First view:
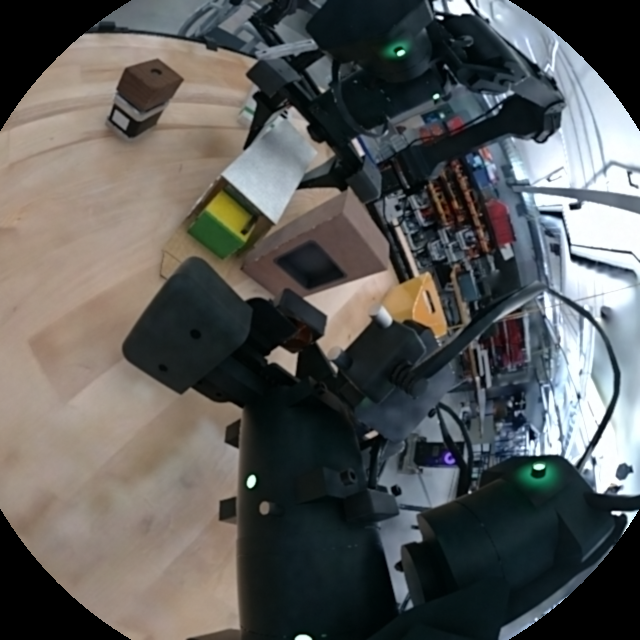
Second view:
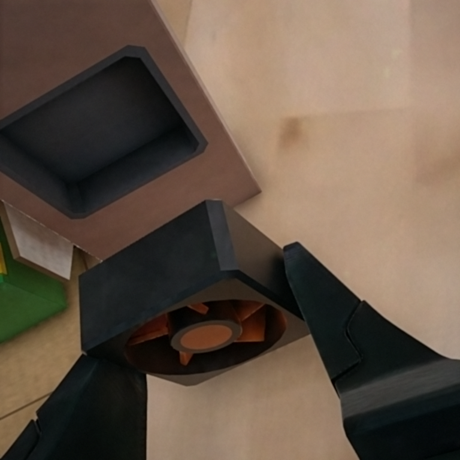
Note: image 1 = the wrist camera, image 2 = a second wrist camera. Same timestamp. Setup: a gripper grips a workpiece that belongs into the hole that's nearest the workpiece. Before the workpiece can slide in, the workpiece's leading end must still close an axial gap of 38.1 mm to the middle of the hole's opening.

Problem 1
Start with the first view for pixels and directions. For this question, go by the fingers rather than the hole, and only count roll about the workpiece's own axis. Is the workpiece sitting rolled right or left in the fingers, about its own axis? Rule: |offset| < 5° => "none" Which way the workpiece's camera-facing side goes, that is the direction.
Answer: left
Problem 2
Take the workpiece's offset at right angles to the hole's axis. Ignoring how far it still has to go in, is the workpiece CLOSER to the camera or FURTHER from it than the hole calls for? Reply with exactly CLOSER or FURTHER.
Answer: FURTHER
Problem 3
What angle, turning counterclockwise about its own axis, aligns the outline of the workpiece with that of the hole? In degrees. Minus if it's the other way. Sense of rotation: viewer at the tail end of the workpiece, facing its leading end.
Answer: -13
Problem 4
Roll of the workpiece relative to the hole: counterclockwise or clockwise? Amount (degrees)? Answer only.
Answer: counterclockwise, 13°
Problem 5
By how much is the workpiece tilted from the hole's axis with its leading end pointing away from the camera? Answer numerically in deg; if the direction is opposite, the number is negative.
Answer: 12
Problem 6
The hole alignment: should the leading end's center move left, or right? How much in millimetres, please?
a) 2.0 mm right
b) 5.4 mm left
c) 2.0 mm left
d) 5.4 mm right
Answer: a
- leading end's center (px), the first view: (293,314)
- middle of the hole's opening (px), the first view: (309,268)
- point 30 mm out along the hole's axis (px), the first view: (301,296)
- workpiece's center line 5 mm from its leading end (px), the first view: (291,318)
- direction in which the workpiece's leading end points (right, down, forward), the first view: [0.16, -0.73, 0.67]
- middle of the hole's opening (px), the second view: (102,146)
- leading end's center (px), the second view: (193,268)
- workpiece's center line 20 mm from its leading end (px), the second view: (207,341)
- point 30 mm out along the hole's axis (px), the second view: (134,238)
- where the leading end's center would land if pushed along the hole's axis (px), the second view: (148,156)
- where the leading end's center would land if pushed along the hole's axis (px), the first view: (304,277)
